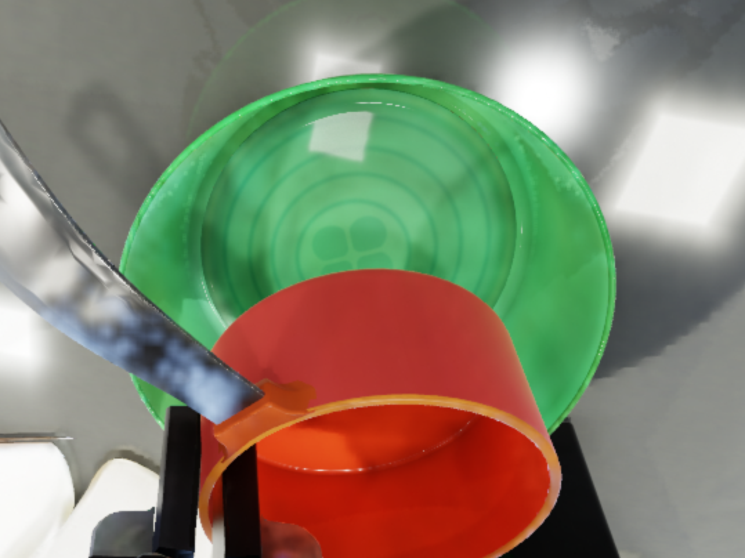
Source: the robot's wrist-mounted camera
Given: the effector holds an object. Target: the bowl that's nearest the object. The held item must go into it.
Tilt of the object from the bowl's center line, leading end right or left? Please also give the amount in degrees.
8° left
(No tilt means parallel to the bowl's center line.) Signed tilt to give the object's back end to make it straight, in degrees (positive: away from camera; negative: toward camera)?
-15°
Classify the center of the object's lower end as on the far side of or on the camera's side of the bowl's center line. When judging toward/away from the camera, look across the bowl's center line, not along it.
Far side
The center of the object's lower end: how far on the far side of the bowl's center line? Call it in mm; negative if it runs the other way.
1.0
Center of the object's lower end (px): [345, 377]
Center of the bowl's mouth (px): [350, 338]
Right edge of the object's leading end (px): [496, 362]
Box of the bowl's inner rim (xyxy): [120, 84, 606, 508]
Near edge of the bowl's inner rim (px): [356, 81]
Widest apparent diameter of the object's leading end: 299 px
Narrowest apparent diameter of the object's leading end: 191 px
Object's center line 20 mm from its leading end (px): [356, 447]
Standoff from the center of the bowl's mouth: 15.4 mm
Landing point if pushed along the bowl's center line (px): [346, 342]
